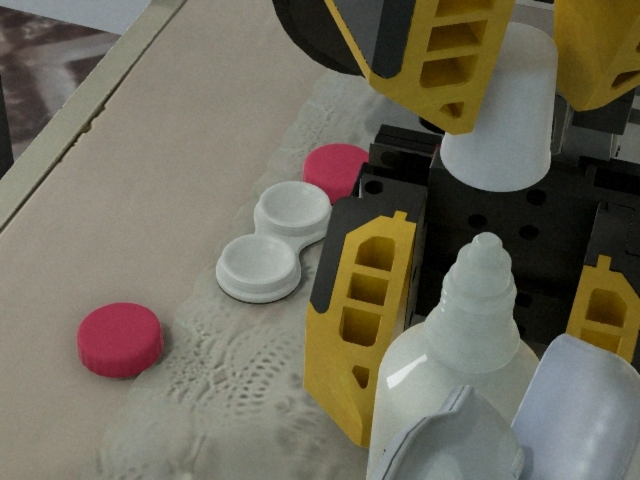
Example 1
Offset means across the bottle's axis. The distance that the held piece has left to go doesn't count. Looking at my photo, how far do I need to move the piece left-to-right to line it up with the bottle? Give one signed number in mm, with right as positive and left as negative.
+1.3 mm
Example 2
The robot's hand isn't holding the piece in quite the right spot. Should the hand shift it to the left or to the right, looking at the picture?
It should shift it to the right.
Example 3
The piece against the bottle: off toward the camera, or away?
away
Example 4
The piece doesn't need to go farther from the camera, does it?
No, it doesn't.
